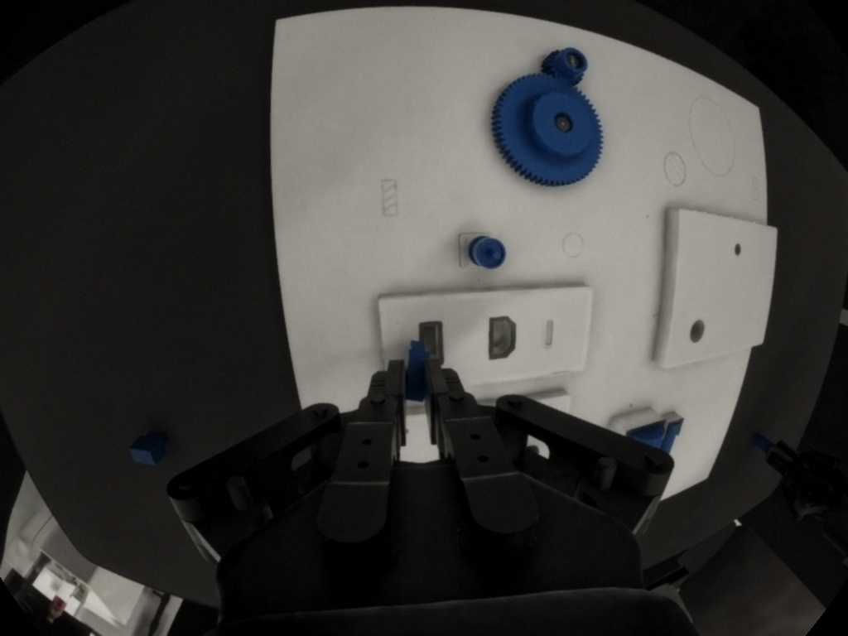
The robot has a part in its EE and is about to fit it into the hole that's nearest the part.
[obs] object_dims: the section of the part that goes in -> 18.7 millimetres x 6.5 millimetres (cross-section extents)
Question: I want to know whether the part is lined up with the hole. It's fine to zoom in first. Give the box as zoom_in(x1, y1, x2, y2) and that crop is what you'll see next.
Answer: zoom_in(350, 300, 460, 410)
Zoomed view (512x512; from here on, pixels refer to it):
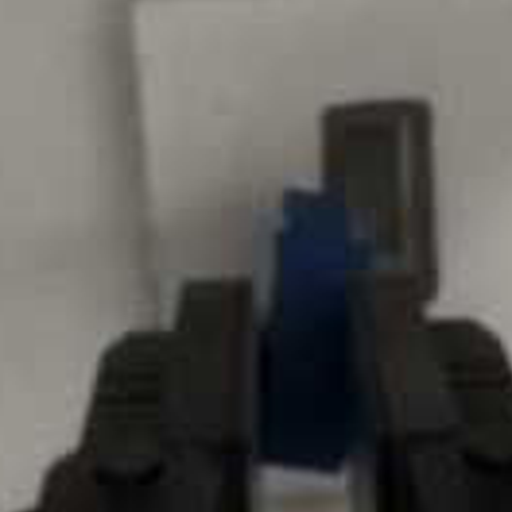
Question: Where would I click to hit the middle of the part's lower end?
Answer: [296, 263]
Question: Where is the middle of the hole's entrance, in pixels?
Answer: [379, 207]
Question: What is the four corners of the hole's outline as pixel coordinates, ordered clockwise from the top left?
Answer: [340, 124], [411, 119], [417, 287], [349, 293]
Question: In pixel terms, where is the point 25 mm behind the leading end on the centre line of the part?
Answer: [304, 423]
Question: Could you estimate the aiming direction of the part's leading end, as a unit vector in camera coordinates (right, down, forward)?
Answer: [-0.06, -0.50, 0.86]
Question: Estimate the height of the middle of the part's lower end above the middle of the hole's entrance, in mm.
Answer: 5 mm
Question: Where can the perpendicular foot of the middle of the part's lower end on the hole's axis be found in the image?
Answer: [385, 224]
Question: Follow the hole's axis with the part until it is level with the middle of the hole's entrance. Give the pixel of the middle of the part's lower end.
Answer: [292, 246]
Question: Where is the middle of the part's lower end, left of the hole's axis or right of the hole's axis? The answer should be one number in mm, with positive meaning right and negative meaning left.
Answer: -10
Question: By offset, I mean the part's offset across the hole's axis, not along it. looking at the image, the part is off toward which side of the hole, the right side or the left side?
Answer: the left side
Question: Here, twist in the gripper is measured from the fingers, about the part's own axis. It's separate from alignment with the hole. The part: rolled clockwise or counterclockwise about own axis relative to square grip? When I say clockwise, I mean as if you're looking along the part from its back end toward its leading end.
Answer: Clockwise
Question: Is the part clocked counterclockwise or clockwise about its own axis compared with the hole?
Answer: Clockwise
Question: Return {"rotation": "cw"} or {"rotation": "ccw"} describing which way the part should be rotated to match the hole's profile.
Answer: {"rotation": "ccw"}
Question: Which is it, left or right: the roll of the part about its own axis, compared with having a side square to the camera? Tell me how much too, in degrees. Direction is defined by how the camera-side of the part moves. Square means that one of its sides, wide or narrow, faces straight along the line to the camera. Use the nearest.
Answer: Right, 14°
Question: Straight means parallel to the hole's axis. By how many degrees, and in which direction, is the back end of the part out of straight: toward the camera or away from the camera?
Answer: 14°, away from the camera
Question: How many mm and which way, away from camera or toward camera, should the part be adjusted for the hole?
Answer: 2 mm toward the camera.
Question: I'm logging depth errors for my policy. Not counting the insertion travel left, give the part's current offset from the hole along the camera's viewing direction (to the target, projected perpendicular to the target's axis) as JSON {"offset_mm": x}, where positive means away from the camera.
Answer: {"offset_mm": 2}
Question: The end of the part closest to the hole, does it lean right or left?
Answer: It leans right.
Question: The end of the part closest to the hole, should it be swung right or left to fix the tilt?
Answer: It should be swung left.
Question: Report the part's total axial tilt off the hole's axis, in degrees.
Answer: 15°
